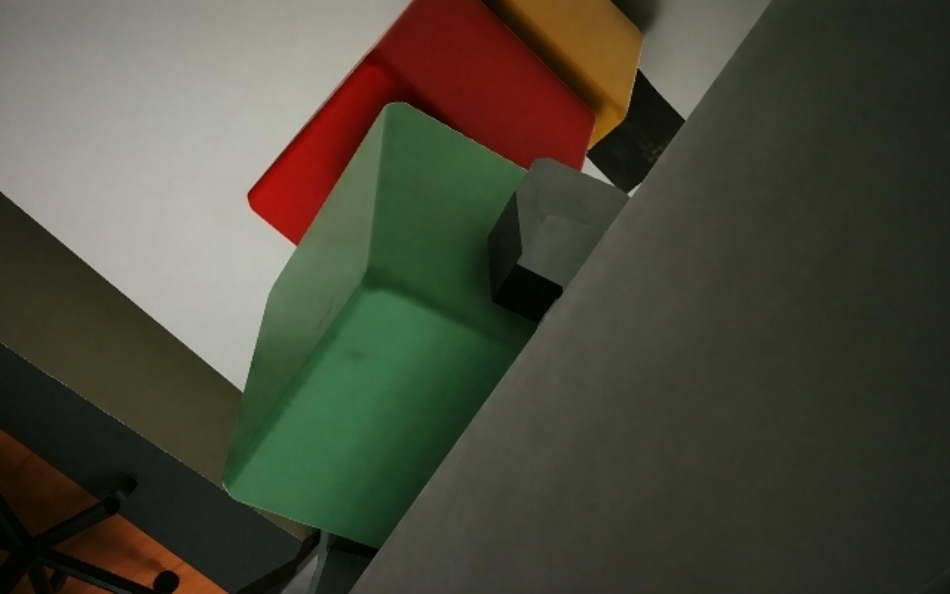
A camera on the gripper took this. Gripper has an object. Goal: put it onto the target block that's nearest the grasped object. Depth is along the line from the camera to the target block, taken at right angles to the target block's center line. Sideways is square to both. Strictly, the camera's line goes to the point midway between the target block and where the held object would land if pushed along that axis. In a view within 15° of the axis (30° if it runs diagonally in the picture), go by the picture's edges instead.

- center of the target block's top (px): (395, 217)
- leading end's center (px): (442, 257)
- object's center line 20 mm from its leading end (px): (441, 330)
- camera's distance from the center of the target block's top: 16.6 cm
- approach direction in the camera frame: [0.24, -0.62, 0.75]
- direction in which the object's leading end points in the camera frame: [-0.03, -0.63, 0.78]
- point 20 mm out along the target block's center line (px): (360, 280)
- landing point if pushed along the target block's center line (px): (455, 229)
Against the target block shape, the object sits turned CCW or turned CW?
CCW
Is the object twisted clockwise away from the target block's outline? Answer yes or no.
No
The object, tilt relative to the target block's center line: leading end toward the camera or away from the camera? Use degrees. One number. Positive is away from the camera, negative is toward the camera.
7
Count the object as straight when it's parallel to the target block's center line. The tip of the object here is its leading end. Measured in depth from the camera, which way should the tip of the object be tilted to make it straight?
Toward the camera
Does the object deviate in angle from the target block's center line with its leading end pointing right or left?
left
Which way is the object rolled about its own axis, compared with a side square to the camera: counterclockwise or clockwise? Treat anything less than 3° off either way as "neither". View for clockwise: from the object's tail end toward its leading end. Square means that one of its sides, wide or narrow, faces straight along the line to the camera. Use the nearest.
clockwise
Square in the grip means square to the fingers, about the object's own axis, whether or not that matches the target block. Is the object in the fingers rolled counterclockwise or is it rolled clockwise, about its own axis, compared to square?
clockwise
